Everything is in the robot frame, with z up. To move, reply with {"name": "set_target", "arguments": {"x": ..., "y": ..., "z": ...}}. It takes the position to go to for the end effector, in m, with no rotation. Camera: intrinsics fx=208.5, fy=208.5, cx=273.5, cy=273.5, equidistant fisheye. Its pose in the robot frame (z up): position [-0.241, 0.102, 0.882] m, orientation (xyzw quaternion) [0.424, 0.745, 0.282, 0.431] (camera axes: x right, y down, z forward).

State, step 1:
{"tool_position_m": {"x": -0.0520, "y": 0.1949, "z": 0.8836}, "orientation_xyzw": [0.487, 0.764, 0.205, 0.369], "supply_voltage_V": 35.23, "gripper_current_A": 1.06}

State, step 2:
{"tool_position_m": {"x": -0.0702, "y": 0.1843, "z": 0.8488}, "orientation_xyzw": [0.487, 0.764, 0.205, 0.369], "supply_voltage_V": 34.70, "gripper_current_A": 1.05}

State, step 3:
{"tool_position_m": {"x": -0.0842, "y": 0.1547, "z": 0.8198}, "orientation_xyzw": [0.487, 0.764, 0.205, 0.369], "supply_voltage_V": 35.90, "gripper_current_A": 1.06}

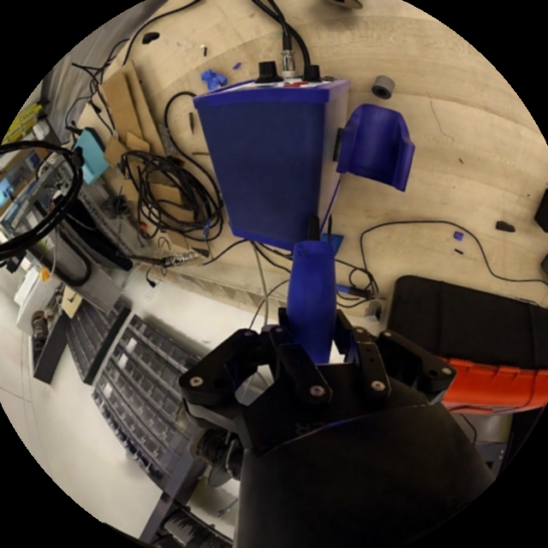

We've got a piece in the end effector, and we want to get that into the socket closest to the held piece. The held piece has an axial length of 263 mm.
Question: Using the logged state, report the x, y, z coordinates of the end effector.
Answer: {"x": -0.0842, "y": 0.1547, "z": 0.8198}
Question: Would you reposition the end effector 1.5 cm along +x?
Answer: {"name": "set_target", "arguments": {"x": -0.0692, "y": 0.1547, "z": 0.8198}}
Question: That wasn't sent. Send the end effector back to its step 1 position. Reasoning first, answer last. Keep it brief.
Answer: Now at {"x": -0.0842, "y": 0.1547, "z": 0.8198}
Move by {"x": 0.0322, "y": 0.0402, "z": 0.0638}
x: -0.0842 + 0.0322 = -0.0520
y: 0.1547 + 0.0402 = 0.1949
z: 0.8198 + 0.0638 = 0.8836
Final answer: {"name": "set_target", "arguments": {"x": -0.0520, "y": 0.1949, "z": 0.8836}}
